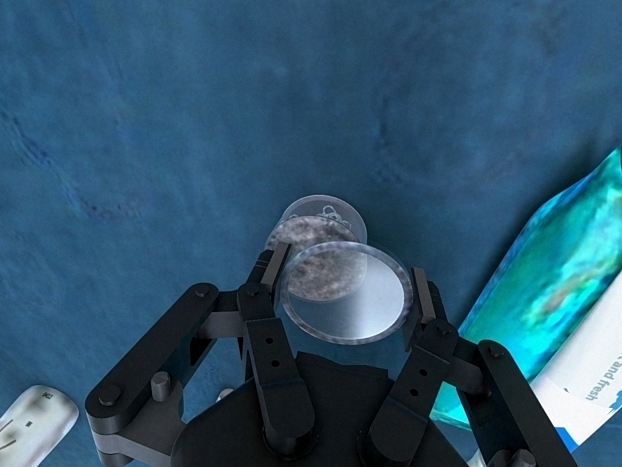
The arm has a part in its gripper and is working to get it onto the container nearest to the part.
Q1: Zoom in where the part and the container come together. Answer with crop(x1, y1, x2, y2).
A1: crop(180, 120, 500, 440)
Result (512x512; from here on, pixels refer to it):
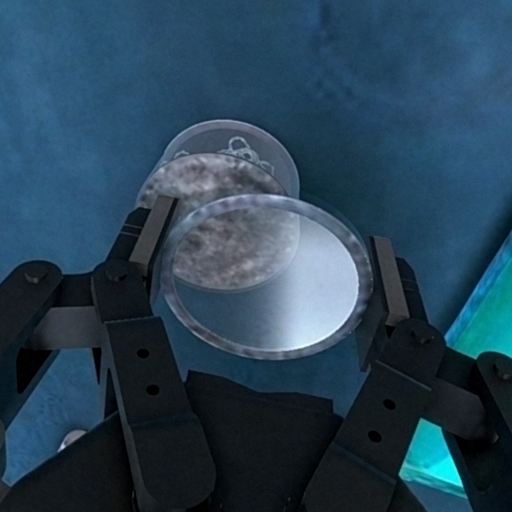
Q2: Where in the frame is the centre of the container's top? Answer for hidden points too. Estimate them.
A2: x=215, y=226
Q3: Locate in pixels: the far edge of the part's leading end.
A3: x=245, y=341
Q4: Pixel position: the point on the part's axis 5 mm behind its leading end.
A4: x=263, y=282
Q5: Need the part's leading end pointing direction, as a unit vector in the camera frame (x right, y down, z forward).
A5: [0.15, -0.51, 0.84]
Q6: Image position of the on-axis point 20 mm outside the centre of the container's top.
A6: x=205, y=261
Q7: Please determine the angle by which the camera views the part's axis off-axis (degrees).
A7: 40.0 degrees
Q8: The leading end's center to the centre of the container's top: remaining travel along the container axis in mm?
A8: 30 mm
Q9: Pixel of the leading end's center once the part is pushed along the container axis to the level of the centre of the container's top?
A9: x=272, y=215
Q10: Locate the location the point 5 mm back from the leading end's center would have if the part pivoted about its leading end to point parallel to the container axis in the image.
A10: x=262, y=282
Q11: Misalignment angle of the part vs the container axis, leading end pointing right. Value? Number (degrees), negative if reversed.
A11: -1.5
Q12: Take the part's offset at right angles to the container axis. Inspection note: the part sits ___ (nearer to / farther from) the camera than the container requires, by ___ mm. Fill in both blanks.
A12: Nearer to, 10 mm
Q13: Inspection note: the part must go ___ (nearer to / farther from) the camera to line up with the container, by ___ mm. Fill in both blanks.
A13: Farther from, 10 mm
